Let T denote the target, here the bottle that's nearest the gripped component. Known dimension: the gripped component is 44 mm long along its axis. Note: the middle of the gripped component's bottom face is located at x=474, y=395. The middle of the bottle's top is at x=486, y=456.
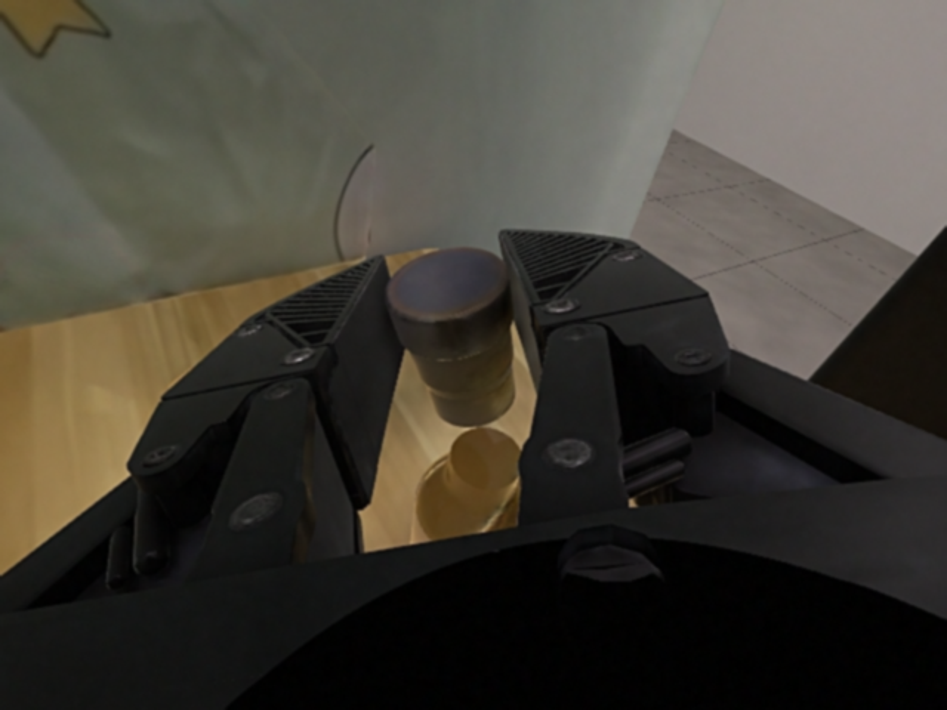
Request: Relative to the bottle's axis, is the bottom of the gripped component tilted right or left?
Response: Right
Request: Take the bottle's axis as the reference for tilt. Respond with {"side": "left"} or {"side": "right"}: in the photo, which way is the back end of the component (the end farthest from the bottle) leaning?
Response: {"side": "left"}
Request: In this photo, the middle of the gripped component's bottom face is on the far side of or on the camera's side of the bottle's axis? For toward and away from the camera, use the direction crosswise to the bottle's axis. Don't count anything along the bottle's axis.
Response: Far side
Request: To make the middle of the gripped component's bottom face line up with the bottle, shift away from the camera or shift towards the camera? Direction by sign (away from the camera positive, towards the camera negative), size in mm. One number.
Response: -6.9
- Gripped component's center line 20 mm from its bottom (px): x=462, y=349
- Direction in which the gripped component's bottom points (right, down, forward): [0.18, 0.72, 0.67]
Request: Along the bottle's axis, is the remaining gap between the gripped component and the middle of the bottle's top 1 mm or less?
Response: No
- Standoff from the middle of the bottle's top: 20.8 mm
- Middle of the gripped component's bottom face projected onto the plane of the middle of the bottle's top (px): x=465, y=434
